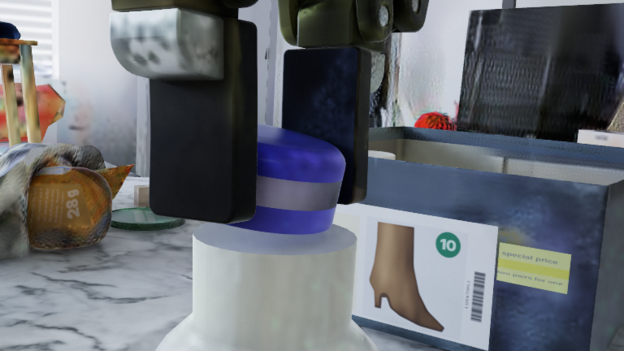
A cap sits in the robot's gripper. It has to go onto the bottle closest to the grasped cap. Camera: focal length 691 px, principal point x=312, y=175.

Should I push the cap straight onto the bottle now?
No. Tilt the cap's upper end 8° left, pivoting on its leading end. Shift the cap 6.6 mm right and 4.2 mm toward the camera. Then push it straight on.
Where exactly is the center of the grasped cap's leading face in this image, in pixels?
x=247, y=208
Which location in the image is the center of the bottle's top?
x=275, y=233
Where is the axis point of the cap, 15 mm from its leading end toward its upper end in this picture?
x=259, y=143
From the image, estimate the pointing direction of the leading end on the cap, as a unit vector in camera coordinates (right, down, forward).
[-0.20, 0.97, 0.17]
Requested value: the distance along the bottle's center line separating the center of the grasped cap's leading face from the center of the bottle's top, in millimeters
4.5 mm
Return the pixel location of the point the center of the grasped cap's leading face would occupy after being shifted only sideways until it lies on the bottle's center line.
x=276, y=213
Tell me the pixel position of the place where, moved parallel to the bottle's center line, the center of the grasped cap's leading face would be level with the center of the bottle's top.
x=246, y=227
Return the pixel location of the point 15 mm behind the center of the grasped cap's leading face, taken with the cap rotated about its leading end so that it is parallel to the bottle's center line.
x=250, y=141
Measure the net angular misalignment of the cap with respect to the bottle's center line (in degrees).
9°
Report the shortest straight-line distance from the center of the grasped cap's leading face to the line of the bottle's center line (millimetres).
7.8 mm
